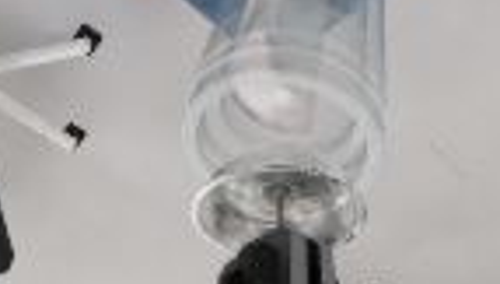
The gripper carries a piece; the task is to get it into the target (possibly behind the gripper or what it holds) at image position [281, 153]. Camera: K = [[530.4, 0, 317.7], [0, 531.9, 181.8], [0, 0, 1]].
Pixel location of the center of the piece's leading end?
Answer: (280, 176)

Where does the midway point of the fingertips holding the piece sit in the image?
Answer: (282, 273)

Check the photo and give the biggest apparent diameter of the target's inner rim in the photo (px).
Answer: 174

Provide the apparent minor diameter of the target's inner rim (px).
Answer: 118

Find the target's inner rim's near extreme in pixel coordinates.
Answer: (291, 86)

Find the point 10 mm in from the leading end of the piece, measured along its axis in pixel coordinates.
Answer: (279, 205)

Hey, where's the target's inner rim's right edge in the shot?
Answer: (367, 166)

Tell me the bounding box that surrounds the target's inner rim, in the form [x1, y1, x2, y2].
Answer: [195, 84, 368, 206]

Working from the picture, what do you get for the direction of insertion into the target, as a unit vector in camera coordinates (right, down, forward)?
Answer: [0.06, -0.76, 0.64]

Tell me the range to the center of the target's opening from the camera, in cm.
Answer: 16.4 cm

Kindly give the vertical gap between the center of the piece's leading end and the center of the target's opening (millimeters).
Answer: 11.9

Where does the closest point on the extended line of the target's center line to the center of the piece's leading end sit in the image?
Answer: (277, 182)

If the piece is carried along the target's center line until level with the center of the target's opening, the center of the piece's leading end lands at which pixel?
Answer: (284, 146)

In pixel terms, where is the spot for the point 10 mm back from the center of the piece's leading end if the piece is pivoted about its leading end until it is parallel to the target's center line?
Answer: (276, 203)

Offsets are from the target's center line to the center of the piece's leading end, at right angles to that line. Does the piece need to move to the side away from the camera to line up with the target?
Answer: Yes

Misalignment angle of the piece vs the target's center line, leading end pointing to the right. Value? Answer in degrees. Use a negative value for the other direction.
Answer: -6
